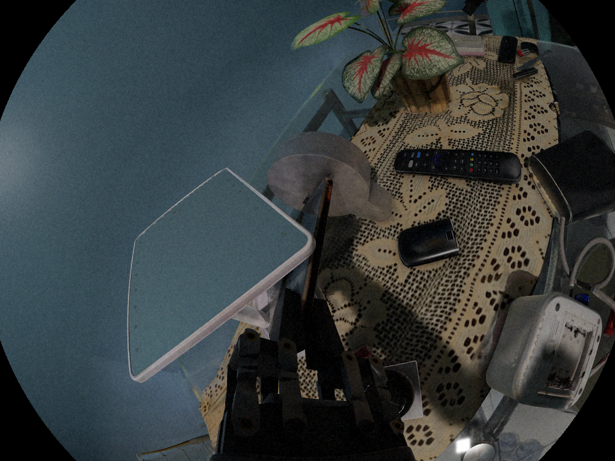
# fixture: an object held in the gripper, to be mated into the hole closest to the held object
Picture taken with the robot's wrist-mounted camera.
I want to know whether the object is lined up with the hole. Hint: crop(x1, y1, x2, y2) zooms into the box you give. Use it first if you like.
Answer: crop(230, 140, 440, 350)
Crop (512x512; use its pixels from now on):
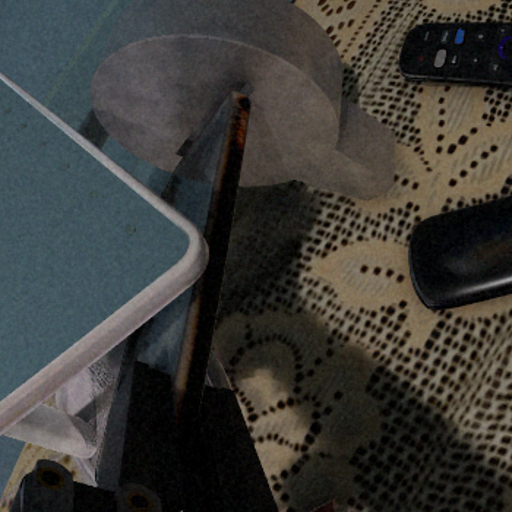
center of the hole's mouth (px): [211, 124]
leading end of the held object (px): [207, 136]
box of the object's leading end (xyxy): [175, 90, 246, 175]
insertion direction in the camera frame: [0.21, -0.89, 0.40]
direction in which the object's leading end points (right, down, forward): [0.18, -0.81, 0.56]
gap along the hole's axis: 8 mm
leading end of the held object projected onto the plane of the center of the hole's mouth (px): [210, 124]
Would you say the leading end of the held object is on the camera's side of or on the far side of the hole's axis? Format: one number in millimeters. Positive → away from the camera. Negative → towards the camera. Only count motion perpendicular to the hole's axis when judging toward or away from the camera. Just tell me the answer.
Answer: 0
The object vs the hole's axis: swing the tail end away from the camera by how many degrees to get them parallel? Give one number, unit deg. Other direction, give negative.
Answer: 10.7
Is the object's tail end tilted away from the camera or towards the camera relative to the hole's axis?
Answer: towards
